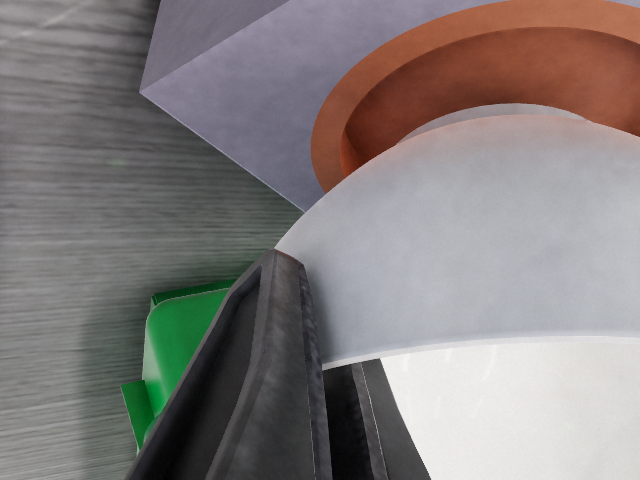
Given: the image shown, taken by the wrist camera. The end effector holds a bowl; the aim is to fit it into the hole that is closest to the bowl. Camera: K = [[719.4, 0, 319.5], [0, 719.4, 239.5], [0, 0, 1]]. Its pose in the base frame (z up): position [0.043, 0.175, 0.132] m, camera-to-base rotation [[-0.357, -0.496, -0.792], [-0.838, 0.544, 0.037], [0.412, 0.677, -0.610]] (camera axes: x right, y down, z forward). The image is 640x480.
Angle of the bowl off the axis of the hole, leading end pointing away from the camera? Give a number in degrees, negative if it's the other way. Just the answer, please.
-0.3

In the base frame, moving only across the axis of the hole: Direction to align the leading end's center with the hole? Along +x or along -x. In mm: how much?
+x, 7 mm

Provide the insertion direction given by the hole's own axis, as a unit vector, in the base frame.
[0.00, -0.49, -0.87]

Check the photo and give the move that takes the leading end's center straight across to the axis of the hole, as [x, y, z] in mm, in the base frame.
[7.1, -4.0, 2.2]

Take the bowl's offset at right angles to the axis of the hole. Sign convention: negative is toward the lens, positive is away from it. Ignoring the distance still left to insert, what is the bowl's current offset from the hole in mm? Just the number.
8

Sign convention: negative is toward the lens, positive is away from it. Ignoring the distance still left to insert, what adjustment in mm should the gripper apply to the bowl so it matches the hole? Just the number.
-8

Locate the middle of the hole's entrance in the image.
(509, 157)

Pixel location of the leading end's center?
(494, 178)

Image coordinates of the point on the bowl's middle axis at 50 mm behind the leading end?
(510, 377)

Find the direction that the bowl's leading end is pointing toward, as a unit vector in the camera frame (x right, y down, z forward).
[0.06, -0.86, 0.51]

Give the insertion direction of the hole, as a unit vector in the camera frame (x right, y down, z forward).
[0.05, -0.86, 0.51]

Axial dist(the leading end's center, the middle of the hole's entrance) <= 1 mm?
Yes

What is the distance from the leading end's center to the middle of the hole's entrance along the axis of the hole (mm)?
0 mm

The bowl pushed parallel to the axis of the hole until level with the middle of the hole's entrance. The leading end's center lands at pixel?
(494, 178)
